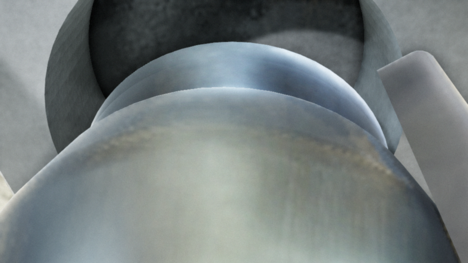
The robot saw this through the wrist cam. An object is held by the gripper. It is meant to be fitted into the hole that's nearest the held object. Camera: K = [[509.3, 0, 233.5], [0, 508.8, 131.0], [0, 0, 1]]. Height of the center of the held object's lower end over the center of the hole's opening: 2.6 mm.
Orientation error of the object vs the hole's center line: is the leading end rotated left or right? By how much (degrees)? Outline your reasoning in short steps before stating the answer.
Leading end at [235, 185]
10 mm back along its center line: [232, 228]
If it were straight, that would be at [236, 228]
The difference has a component of 4.1 px left
At about 7.26 px/mm, that's 4.1 / 7.26 = 0.6 mm
Its tail end leans asin(0.6 / 10) = 3° that way, so its leading end points right
Final answer: 3° right
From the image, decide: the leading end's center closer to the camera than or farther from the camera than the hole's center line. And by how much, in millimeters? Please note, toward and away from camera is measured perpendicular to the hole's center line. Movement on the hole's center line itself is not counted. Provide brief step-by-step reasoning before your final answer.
Leading end at [235, 185], hole at [226, 122]
Gap along the axis ≈ 2.6 mm
Pushed straight in, it lands at [235, 175]
Its miss has a component of 53.5 px farther from the camera
Scale that way ≈ 5.47 px/mm
Offset = 53.5 / 5.47 = 9.8 mm
Final answer: 9.8 mm farther
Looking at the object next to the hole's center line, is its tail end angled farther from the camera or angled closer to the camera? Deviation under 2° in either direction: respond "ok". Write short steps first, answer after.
Leading end at [235, 185]
10 mm back along its center line: [232, 228]
If it were straight, that would be at [236, 228]
The difference has a component of 0.7 px closer to the camera
At about 5.56 px/mm, that's 0.7 / 5.56 = 0.1 mm
Its tail end leans asin(0.1 / 10) = 1° that way, so its leading end points farther from the camera
Final answer: ok
